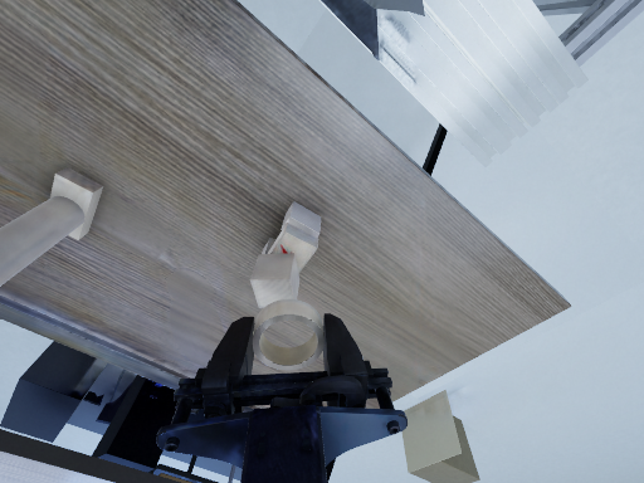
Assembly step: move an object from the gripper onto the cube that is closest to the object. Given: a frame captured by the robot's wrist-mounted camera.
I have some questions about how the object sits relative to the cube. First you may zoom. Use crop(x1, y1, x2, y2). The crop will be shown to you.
crop(210, 230, 350, 370)
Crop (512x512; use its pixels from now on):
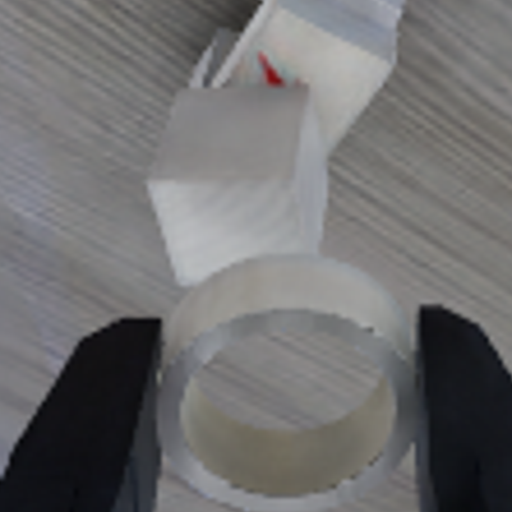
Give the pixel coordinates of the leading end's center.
(289, 354)
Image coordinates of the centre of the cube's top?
(232, 235)
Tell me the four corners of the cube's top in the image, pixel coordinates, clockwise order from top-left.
(144, 183), (295, 178), (315, 283), (175, 287)
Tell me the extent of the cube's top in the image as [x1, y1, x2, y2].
[144, 178, 315, 287]
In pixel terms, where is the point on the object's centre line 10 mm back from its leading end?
(288, 394)
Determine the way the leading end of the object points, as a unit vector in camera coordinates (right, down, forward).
[-0.09, -0.39, 0.91]
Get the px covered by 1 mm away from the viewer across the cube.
3.6
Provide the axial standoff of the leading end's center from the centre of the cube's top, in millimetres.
37.6
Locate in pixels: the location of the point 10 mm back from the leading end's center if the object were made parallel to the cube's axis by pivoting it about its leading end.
(280, 403)
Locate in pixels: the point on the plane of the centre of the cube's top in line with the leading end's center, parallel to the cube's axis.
(314, 203)
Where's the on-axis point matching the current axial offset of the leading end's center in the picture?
(195, 386)
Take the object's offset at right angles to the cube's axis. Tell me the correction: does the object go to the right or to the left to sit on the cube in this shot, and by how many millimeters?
To the left, 14.6 millimeters
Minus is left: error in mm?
14.6 mm
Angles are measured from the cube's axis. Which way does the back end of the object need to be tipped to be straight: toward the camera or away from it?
The back end needs to be tipped away from the camera.
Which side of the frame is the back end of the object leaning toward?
Right
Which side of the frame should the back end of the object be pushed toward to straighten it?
Left
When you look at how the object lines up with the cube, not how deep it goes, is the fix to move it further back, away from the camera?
Yes
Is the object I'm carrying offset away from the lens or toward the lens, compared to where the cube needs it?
It's offset toward the lens.
